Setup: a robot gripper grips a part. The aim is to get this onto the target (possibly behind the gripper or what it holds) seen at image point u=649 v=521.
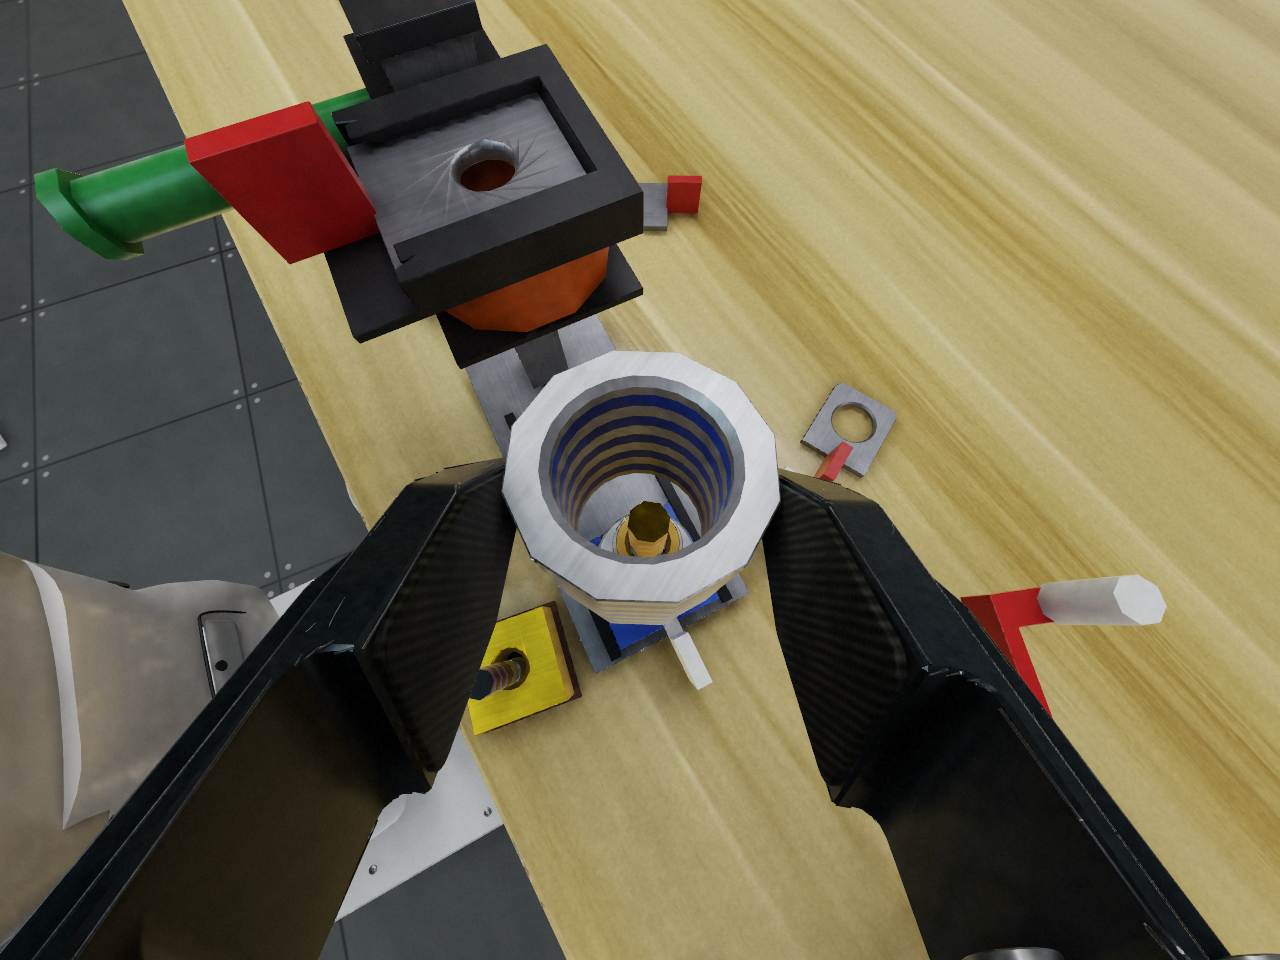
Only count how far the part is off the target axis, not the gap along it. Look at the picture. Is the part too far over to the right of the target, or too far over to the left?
left
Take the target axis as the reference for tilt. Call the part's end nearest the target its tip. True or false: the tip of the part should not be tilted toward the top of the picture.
False
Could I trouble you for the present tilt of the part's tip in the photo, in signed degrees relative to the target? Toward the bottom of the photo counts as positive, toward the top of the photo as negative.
+4°
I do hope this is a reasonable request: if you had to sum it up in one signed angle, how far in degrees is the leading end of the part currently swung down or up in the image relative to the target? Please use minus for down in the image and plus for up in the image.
-4°
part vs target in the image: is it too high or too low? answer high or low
low
